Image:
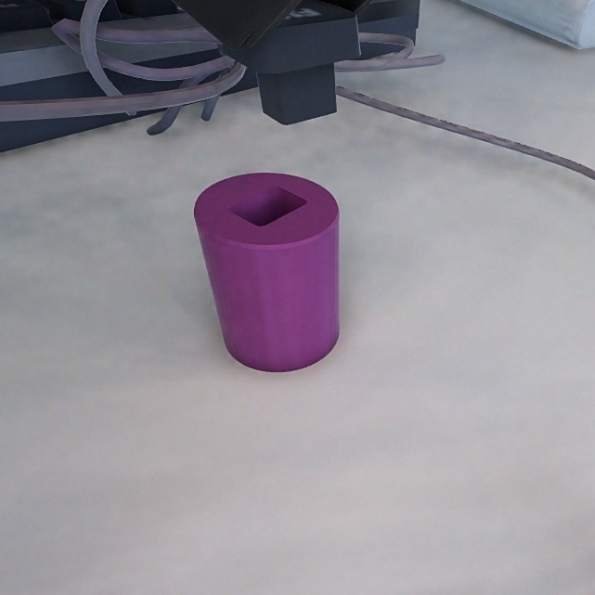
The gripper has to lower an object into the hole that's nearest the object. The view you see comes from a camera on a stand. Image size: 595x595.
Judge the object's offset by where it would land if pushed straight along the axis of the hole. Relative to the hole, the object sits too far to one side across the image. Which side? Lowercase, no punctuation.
right

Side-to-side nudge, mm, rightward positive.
-5 mm

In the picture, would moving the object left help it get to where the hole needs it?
Yes

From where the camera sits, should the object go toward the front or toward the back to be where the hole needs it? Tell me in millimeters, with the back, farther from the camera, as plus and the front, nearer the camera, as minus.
-1 mm

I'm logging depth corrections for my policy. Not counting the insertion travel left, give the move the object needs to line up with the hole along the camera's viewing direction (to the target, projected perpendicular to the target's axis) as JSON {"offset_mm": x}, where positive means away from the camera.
{"offset_mm": -1}

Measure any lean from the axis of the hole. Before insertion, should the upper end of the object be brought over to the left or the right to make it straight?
right

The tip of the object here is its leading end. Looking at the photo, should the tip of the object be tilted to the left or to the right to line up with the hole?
To the left.

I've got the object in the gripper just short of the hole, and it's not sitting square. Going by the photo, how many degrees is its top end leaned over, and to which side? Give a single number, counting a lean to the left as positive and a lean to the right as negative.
3°

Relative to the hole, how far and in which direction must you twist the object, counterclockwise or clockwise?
Twist it 12° counterclockwise.

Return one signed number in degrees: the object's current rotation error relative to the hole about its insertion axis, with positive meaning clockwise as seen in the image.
12
